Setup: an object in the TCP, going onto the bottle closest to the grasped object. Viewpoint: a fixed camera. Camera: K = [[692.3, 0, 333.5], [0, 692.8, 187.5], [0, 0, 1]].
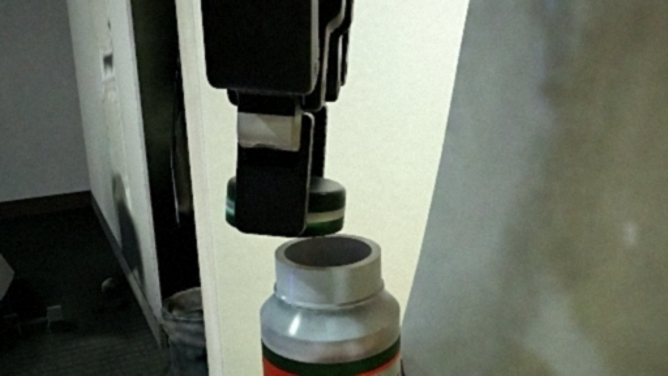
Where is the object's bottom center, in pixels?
(284, 222)

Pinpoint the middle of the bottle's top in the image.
(327, 250)

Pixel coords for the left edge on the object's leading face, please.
(225, 218)

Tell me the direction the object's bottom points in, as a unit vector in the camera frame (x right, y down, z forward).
[-0.08, 0.98, 0.18]

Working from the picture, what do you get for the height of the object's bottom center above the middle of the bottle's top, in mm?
13.5

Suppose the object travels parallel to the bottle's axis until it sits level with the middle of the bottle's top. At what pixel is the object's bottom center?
(286, 260)

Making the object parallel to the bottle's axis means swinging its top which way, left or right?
left

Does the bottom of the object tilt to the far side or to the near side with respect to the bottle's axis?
near side

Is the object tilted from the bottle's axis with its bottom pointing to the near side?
yes

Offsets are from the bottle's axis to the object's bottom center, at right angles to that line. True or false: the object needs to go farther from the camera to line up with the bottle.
True
